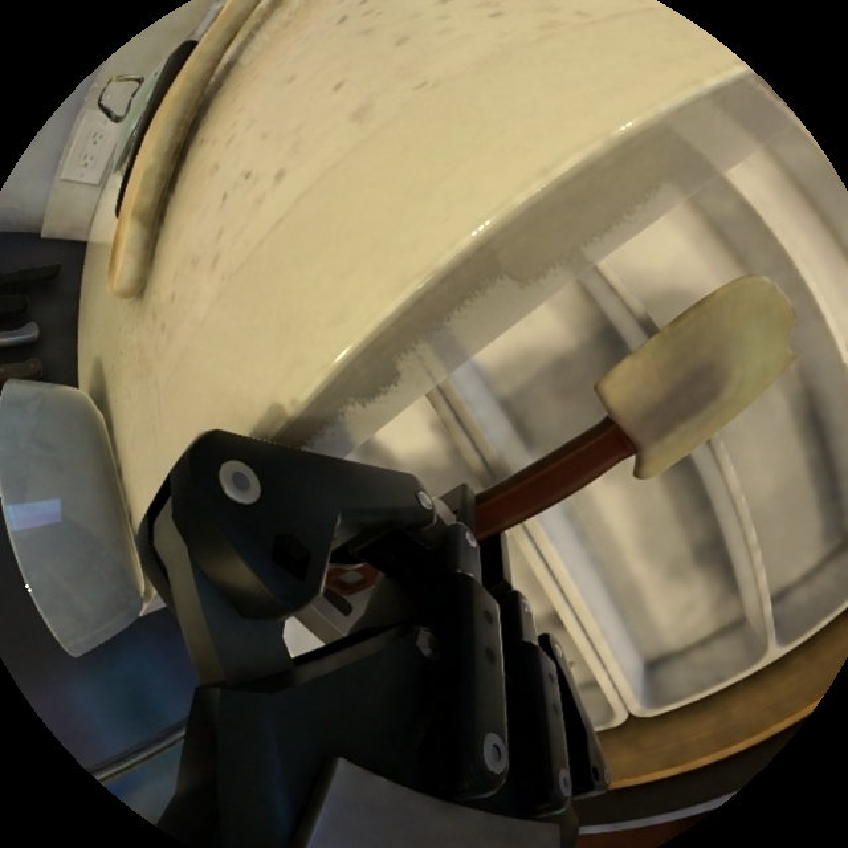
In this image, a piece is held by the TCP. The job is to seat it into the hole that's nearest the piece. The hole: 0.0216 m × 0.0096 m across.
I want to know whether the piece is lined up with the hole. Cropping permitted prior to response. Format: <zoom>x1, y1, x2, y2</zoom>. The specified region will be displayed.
<zoom>250, 510, 390, 650</zoom>
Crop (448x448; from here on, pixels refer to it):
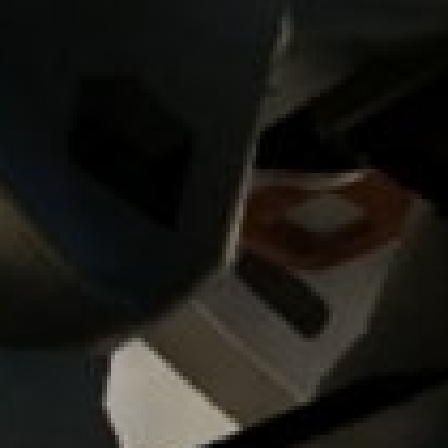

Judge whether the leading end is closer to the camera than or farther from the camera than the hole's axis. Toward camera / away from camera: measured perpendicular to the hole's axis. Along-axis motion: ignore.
Closer

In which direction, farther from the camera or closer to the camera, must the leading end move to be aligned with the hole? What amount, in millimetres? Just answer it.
Farther, 5.5 mm

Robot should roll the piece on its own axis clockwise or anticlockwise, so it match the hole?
clockwise

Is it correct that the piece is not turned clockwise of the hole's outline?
Yes
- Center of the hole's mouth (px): x=283, y=291
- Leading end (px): x=262, y=238
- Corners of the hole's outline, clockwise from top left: x=255, y=234, x=335, y=311, x=312, y=347, x=229, y=269
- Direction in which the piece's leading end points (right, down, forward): [-0.72, 0.54, 0.43]
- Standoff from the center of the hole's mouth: 7.9 mm
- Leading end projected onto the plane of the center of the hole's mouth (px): x=238, y=247
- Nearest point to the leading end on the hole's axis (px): x=307, y=283
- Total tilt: 1°
